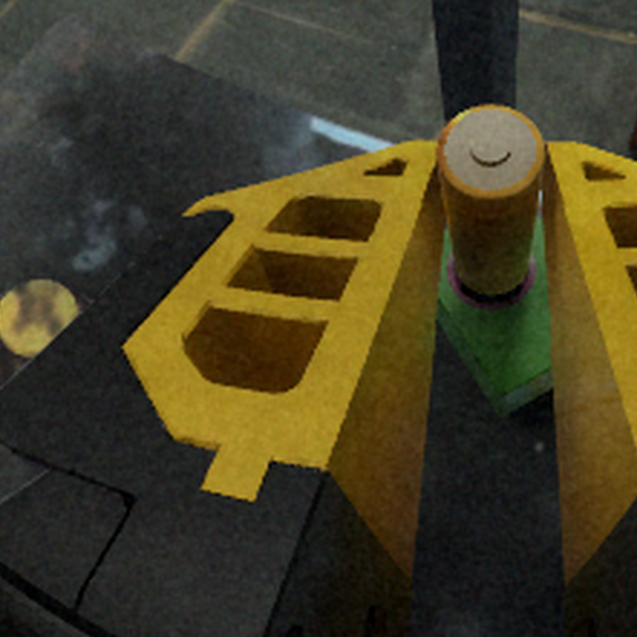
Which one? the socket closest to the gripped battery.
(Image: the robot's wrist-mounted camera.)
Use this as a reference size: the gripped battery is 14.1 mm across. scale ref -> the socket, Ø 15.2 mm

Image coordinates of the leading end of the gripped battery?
(492, 261)
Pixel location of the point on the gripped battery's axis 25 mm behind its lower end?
(491, 216)
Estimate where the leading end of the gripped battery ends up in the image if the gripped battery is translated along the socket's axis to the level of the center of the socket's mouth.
(492, 268)
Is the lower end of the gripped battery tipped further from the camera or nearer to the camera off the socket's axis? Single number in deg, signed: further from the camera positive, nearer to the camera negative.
3
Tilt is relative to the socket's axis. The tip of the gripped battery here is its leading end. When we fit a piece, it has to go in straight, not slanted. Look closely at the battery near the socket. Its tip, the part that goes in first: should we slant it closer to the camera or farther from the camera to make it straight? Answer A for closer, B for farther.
A
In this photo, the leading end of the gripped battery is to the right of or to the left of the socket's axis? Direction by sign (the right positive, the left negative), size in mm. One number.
0
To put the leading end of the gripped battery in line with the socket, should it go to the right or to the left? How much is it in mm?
0 mm
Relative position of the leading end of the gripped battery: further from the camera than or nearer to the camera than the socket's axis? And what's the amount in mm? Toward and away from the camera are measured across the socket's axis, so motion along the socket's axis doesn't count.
0 mm
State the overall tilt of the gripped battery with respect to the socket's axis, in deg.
3
